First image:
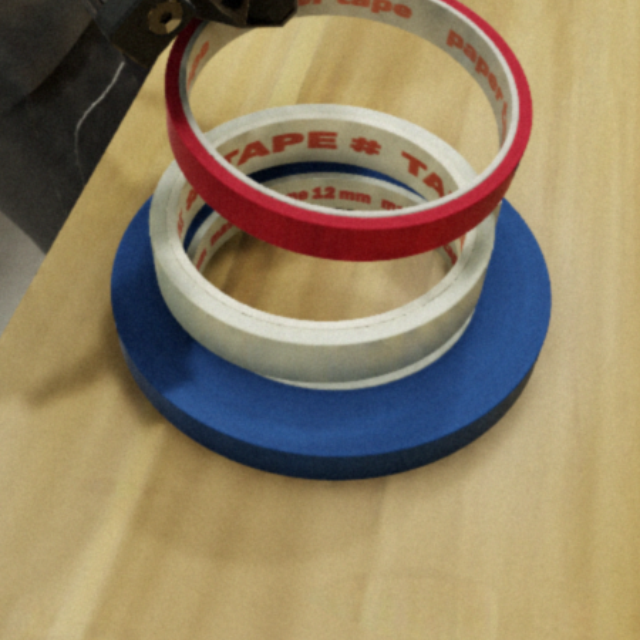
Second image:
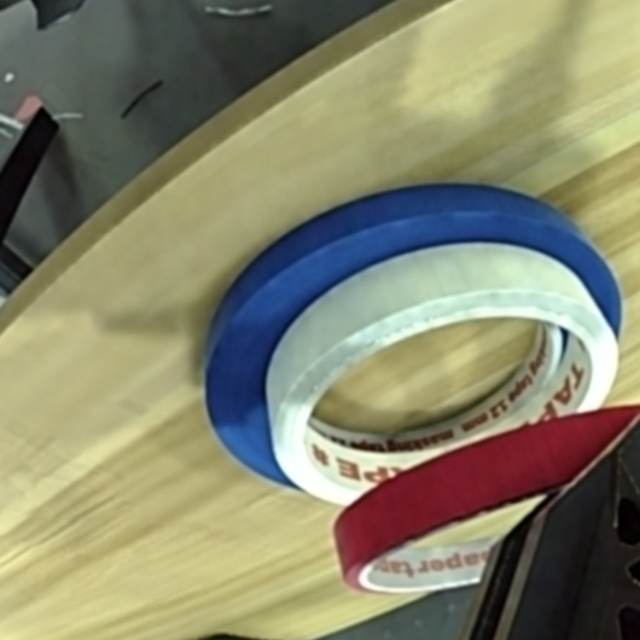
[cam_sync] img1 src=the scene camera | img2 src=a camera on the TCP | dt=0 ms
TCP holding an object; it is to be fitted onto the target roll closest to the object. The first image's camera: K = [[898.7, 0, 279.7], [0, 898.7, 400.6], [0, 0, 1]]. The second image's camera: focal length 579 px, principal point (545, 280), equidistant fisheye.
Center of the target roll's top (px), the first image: (326, 209)
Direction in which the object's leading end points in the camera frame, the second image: [-0.33, -0.76, 0.56]
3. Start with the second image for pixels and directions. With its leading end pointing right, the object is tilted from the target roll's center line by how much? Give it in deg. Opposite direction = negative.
+4
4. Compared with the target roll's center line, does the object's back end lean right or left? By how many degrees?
Left, 4°
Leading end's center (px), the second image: (517, 495)
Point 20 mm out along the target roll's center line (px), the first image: (329, 146)
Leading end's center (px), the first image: (343, 121)
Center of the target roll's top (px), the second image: (459, 424)
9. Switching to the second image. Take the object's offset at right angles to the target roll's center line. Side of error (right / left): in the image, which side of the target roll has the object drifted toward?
Right
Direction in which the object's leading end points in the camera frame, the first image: [-0.07, 0.48, 0.87]
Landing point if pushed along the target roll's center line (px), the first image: (338, 194)
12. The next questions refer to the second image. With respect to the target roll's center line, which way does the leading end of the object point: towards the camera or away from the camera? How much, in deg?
Towards, 7°
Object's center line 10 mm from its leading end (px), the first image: (349, 89)
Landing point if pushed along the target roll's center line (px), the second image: (483, 416)
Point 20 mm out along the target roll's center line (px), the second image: (486, 493)
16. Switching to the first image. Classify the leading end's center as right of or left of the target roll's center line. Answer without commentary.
Right
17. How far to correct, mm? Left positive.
3.0 mm
